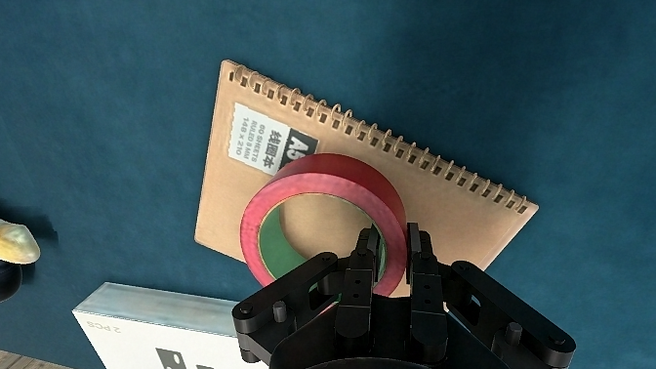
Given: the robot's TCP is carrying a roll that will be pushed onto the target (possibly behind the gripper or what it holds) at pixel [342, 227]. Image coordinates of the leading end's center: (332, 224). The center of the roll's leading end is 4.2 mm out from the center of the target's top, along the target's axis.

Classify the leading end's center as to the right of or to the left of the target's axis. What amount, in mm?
7.7 mm left

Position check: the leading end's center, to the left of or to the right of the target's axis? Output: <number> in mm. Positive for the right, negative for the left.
-7.7

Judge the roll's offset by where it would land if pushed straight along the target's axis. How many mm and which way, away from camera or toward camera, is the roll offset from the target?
2.4 mm toward the camera.

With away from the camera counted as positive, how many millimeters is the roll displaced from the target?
-2.4 mm

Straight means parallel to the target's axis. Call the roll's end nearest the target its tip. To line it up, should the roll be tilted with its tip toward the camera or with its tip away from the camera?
Tilt it 3° with its tip toward the camera.
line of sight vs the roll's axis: 32 degrees
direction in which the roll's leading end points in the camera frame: [0.15, -0.46, 0.88]
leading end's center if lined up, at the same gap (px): (341, 230)
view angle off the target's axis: 35 degrees
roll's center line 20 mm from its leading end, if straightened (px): (325, 240)
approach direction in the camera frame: [0.17, -0.50, 0.85]
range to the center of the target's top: 23.1 cm
